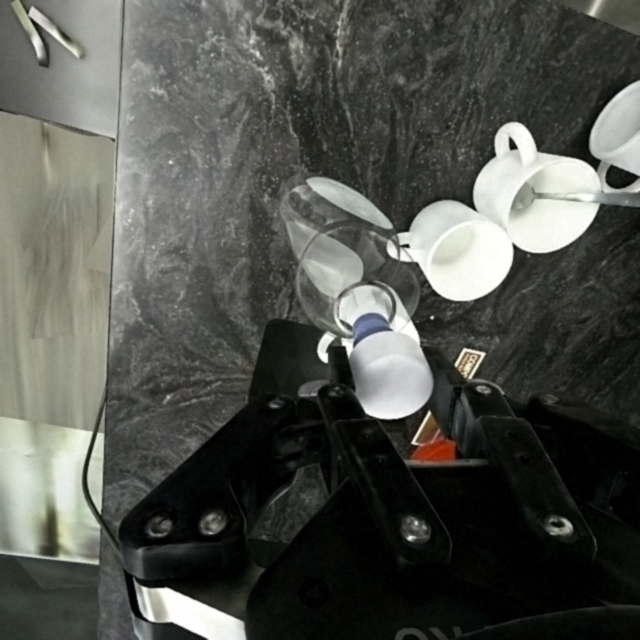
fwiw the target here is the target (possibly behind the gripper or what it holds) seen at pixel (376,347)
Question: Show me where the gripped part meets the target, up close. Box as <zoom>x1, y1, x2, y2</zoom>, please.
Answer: <zoom>320, 300, 450, 430</zoom>
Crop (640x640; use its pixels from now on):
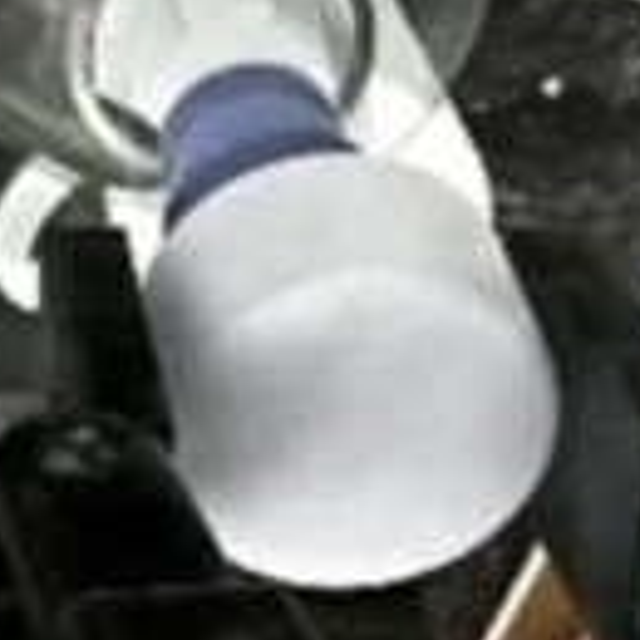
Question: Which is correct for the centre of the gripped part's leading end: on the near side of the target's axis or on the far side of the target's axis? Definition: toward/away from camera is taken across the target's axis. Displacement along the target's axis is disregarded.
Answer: far side
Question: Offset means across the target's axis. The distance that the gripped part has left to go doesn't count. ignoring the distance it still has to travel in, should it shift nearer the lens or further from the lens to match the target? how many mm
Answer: nearer the lens, 3.3 mm
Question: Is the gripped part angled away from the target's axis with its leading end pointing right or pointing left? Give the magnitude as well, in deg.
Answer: 0 degrees
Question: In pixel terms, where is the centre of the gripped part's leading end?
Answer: (321, 311)
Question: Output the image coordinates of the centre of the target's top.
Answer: (278, 231)
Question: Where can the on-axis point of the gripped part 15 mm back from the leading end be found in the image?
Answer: (357, 423)
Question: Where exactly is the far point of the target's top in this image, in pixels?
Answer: (305, 322)
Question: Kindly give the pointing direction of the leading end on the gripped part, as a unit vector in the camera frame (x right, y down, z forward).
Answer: [-0.05, -0.49, 0.87]
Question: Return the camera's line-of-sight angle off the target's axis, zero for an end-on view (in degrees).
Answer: 35 degrees
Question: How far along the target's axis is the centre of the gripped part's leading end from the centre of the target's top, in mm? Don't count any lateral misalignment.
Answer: 8.4 mm
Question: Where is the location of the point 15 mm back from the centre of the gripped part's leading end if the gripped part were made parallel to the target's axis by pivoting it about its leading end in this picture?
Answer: (355, 423)
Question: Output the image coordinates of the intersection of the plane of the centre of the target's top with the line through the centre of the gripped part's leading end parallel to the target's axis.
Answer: (304, 255)
